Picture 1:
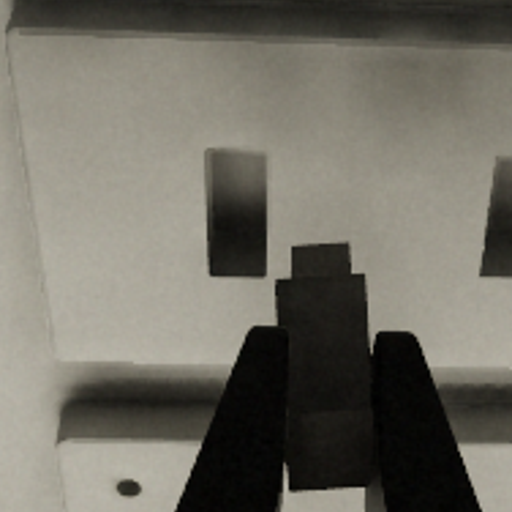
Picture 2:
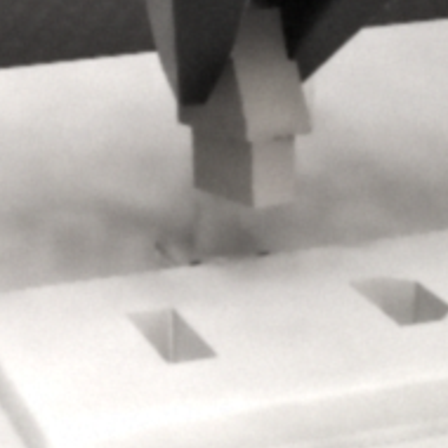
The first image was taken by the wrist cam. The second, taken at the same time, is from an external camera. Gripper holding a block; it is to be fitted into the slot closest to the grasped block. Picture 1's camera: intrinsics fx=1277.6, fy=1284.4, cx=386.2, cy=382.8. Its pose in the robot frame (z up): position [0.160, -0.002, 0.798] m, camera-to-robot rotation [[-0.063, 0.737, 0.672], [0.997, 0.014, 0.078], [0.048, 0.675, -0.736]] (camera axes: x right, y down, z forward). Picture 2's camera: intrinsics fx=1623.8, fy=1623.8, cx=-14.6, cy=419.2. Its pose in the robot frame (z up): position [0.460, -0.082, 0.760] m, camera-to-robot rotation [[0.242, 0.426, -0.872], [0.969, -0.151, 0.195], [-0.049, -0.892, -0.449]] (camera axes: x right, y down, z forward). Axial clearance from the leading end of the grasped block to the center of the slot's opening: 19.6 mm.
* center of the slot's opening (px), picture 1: [236, 216]
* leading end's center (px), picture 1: [326, 314]
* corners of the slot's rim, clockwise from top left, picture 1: [204, 148], [266, 150], [266, 278], [209, 276]
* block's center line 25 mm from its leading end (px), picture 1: [329, 446]
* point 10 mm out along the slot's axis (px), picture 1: [233, 264]
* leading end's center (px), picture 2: [243, 194]
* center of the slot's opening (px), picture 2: [170, 333]
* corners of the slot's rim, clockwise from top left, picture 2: [124, 312], [171, 305], [219, 355], [168, 363]
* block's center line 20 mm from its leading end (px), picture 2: [238, 51]
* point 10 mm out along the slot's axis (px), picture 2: [170, 269]
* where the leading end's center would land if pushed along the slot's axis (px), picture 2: [240, 321]
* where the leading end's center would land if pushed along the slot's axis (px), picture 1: [324, 215]
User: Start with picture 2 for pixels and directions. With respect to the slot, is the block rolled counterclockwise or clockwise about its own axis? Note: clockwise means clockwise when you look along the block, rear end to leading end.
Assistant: counterclockwise
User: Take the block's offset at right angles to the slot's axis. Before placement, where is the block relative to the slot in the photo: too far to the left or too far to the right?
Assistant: It's too far to the right.
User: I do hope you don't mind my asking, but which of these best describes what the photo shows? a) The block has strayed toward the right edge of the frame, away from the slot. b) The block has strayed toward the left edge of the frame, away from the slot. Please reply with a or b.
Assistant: a
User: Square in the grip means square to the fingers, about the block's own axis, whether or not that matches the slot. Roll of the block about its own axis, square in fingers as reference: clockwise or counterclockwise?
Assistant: counterclockwise
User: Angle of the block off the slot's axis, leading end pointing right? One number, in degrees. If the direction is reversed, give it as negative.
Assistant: 3.0
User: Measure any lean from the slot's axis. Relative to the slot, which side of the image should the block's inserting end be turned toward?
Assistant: Left
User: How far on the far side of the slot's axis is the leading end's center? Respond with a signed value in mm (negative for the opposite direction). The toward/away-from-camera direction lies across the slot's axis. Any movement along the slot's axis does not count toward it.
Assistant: 4.3
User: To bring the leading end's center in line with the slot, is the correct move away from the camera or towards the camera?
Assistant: towards
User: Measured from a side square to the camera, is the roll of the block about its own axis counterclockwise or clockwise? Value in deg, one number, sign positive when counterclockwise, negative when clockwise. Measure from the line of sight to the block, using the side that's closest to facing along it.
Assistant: 27.4
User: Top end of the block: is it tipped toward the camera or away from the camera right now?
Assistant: away
